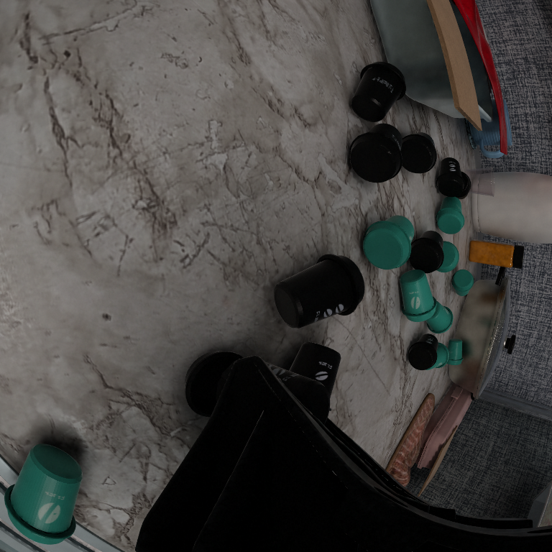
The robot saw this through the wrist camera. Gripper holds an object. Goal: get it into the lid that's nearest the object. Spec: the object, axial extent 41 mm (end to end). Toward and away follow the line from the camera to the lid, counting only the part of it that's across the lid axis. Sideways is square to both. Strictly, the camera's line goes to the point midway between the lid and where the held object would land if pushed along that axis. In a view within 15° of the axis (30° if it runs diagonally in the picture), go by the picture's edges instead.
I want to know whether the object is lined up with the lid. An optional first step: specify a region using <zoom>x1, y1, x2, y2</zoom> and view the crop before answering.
<zoom>130, 290, 340, 500</zoom>
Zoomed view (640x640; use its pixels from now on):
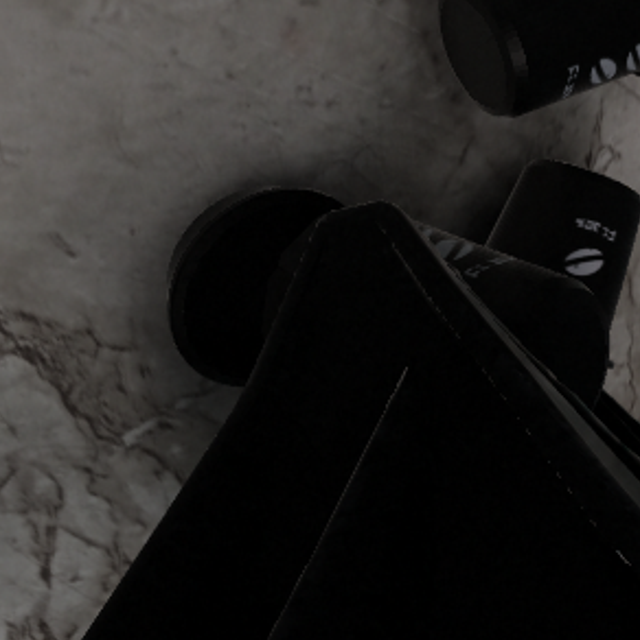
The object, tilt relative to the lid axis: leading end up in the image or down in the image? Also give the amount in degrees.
Down, 12°
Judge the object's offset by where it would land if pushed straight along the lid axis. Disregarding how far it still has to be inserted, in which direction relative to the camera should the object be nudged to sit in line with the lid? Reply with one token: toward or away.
toward
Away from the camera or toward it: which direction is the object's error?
Away from the camera.
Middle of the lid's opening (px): [277, 295]
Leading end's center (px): [342, 301]
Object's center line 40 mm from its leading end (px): [553, 377]
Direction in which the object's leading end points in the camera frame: [-0.72, 0.03, 0.69]
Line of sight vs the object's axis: 43°
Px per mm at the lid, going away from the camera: 4.7
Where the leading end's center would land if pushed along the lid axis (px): [309, 274]
